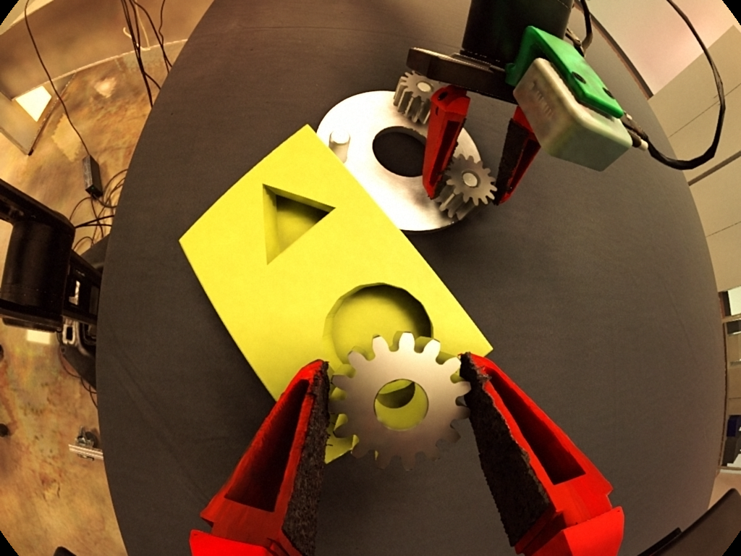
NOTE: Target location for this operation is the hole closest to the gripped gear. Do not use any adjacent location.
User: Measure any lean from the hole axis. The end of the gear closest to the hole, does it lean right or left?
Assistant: It leans left.
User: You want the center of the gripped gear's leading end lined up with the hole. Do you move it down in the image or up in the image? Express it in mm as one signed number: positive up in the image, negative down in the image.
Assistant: +17.3
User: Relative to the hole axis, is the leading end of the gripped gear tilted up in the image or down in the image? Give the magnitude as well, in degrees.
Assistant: Down, 5°
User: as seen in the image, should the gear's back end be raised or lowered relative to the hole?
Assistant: it should be lowered.
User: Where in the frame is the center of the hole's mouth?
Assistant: (377, 339)
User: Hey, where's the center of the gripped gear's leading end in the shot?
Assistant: (394, 388)
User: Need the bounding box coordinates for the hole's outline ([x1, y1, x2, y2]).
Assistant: [322, 283, 433, 393]
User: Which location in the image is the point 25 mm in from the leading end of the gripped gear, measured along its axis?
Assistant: (401, 405)
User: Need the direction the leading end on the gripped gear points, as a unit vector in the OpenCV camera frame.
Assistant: [0.00, 0.16, 0.99]
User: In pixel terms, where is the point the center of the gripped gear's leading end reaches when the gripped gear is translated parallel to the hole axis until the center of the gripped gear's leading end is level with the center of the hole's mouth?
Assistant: (395, 383)
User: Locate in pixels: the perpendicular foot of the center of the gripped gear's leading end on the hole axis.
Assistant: (375, 341)
